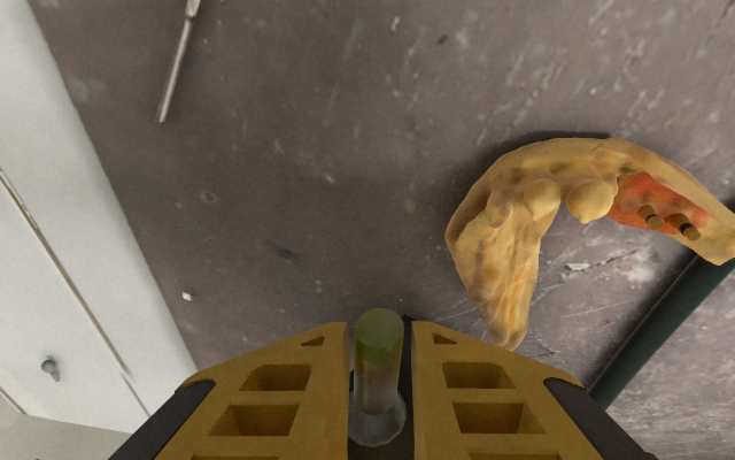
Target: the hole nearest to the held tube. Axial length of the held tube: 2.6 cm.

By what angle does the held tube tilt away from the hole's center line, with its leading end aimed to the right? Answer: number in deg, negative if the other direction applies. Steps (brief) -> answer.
Leading end at (375, 394)
20 mm back along its center line: (377, 345)
If it were straight, that would be at (376, 345)
The difference has a component of 0.7 px to the right
At about 4.22 px/mm, that's 0.7 / 4.22 = 0.2 mm
Its tail end leans asin(0.2 / 20) = 1° that way, so its leading end points to the left
So: -1
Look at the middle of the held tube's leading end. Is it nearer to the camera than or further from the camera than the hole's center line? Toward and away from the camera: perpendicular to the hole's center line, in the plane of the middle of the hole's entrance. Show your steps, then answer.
Leading end at (375, 394), hole at (373, 411)
Gap along the axis ≈ 2.8 mm
Pushed straight in, it lands at (374, 400)
Its miss has a component of 11.8 px further from the camera
Scale that way ≈ 3.53 px/mm
Offset = 11.8 / 3.53 = 3.3 mm
So: further
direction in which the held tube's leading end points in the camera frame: [-0.02, 0.82, 0.58]
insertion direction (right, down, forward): [-0.01, 0.82, 0.58]
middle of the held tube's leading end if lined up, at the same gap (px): (373, 406)
